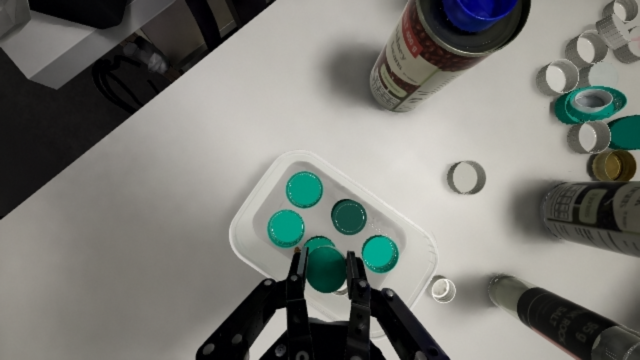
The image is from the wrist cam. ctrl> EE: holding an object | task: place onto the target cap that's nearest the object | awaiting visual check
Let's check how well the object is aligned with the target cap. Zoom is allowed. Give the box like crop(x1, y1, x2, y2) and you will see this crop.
crop(270, 200, 370, 300)
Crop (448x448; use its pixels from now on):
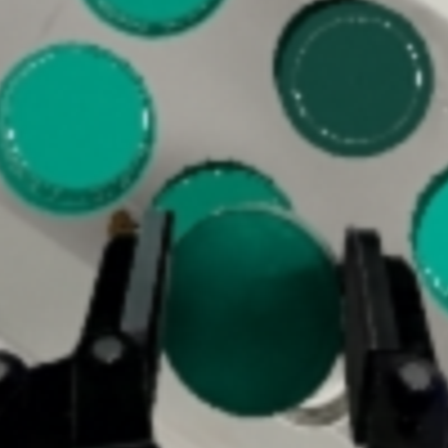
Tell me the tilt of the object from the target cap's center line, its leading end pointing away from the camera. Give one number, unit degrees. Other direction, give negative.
+15
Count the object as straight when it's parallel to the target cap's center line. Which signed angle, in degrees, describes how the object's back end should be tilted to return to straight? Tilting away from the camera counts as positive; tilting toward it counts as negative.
+15°
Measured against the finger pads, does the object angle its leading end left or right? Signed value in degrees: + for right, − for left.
+11
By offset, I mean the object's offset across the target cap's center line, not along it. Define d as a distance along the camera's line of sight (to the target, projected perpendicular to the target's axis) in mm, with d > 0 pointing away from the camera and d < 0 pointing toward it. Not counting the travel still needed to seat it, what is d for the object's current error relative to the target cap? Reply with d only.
3.9
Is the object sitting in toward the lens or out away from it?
out
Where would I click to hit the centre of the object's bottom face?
[255, 302]
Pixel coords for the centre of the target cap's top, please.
[220, 250]
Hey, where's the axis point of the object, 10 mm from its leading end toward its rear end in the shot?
[248, 310]
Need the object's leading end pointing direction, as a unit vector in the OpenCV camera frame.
[0.19, 0.24, 0.95]
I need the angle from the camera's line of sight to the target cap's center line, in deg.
21
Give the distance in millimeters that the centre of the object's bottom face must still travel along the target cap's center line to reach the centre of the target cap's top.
Can't tell exactly from this far: about 19 to 44 mm. A closer look would settle it.
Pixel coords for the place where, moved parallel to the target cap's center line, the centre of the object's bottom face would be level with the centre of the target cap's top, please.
[249, 262]
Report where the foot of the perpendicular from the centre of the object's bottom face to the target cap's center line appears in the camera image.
[223, 288]
